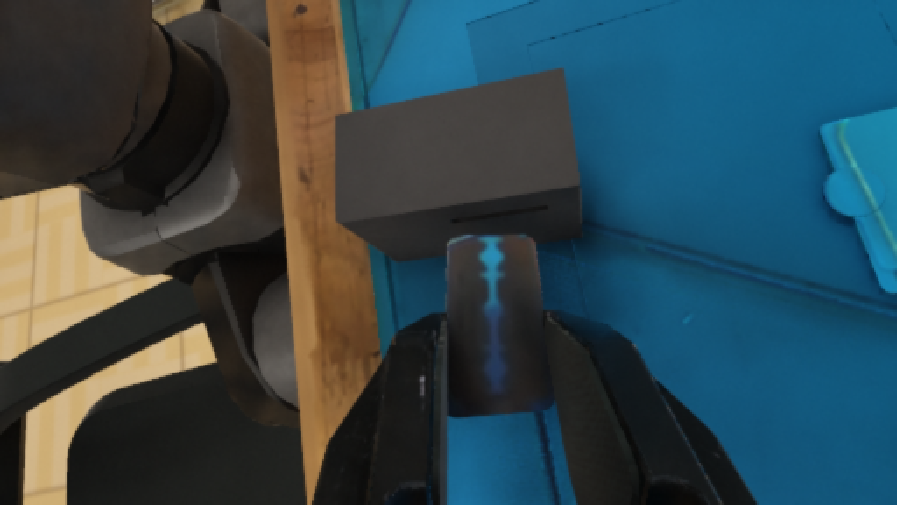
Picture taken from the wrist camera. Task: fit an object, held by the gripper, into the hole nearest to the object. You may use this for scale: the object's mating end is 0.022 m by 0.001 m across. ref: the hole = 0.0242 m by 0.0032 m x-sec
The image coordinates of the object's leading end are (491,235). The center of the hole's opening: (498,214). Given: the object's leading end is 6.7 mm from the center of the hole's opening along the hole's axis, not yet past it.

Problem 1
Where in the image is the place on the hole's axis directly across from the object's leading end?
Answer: (501,240)
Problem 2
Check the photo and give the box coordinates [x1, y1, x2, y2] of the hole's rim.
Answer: [449, 204, 548, 223]
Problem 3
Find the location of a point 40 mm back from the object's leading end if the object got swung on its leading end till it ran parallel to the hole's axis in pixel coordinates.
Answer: (507,413)
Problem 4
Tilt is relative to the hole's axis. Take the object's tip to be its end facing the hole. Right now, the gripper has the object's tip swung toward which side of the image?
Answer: Right
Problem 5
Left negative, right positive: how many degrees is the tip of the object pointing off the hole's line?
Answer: 3°
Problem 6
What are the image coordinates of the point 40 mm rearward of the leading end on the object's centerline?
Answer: (497,412)
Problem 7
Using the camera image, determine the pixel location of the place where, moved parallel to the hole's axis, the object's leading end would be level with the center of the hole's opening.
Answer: (488,208)
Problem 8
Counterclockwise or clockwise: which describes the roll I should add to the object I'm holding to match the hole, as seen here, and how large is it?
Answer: Counterclockwise, 14°.
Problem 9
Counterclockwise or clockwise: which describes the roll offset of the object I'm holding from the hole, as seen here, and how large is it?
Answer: Clockwise, 14°.
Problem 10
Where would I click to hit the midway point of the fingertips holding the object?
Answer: (494,320)
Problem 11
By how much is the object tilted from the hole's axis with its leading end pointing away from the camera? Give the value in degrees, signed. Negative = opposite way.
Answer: 9
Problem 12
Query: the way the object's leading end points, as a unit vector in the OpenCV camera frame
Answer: [0.00, -0.91, 0.42]
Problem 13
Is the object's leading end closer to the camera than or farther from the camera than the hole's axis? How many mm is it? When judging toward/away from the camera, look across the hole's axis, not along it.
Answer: Closer, 5 mm
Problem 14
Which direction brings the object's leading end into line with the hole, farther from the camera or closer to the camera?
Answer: Farther
